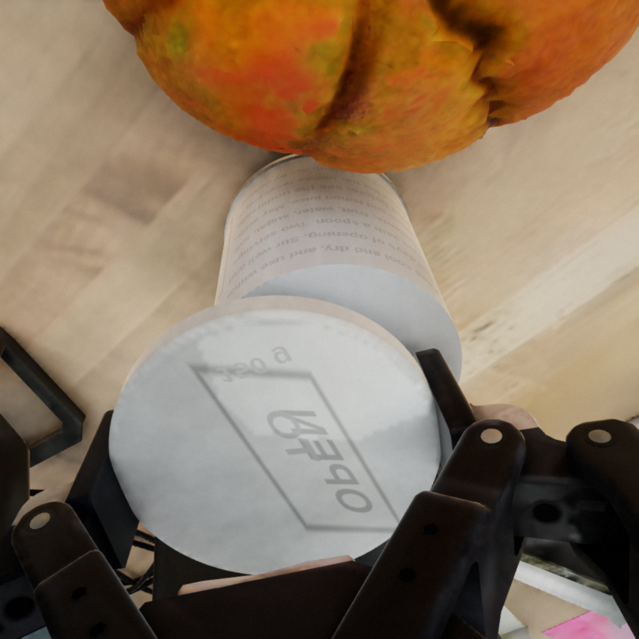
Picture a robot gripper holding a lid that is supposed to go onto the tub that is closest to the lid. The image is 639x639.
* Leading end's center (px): [278, 438]
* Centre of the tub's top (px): [334, 376]
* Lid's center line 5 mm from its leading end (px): [277, 451]
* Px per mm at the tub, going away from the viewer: 2.7
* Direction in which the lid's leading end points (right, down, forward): [-0.06, -0.44, 0.90]
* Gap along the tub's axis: 24.6 mm
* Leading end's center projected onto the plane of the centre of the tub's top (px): [278, 375]

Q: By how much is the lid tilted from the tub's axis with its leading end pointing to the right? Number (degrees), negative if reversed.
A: -1

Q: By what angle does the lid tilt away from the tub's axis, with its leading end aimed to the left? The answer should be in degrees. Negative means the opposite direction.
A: +1

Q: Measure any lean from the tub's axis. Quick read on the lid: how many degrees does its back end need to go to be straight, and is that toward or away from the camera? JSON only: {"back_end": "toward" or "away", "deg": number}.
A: {"back_end": "away", "deg": 8}

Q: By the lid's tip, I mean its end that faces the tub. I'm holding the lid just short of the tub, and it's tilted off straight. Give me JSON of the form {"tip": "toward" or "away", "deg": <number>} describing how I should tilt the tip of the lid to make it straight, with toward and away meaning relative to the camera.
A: {"tip": "toward", "deg": 8}

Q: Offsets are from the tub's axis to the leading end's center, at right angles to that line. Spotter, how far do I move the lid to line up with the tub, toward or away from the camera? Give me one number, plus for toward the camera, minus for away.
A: -1.3 mm

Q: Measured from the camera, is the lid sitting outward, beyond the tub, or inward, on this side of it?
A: Inward
